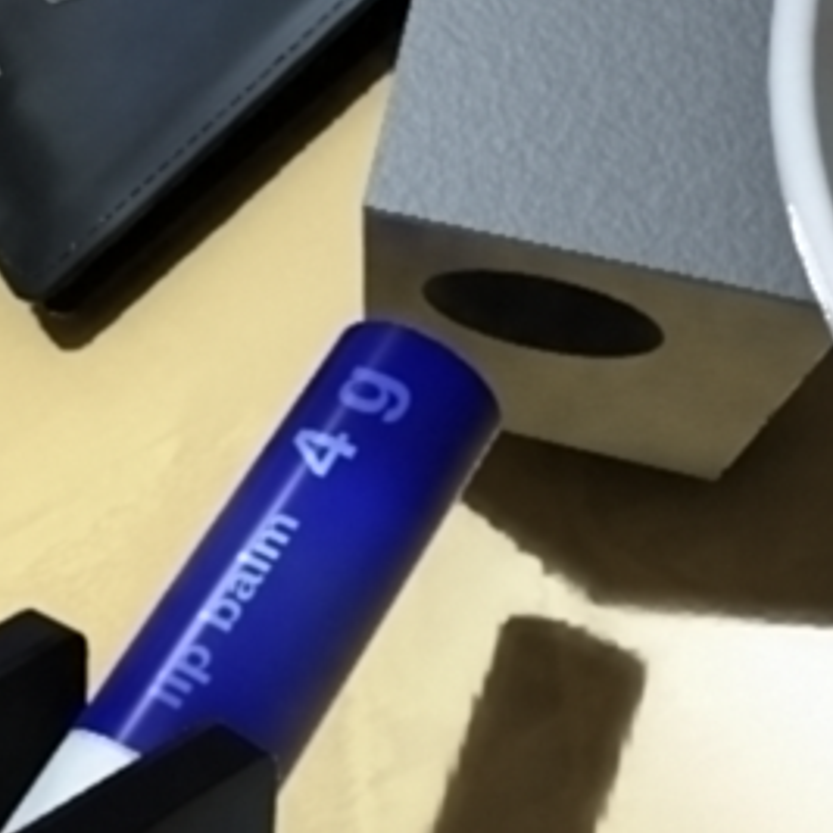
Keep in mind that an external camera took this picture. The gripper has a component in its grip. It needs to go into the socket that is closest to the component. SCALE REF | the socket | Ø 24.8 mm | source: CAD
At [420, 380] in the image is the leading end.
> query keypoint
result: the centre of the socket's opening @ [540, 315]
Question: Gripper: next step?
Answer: Tilt the component's rear end 16° to the right and 17° away from the viewer, pivoting on its leading end. Move the component 10.5 mm to the right. Then guide it straight in.
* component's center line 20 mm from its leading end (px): [325, 526]
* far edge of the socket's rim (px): [530, 348]
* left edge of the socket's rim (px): [421, 288]
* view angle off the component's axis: 60°
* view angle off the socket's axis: 72°
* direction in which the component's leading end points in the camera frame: [0.56, -0.68, 0.48]
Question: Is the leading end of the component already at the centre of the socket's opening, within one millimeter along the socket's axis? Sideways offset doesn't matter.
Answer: no
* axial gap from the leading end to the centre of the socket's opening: 9.3 mm
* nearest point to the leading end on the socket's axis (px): [522, 399]
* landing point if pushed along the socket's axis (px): [439, 298]
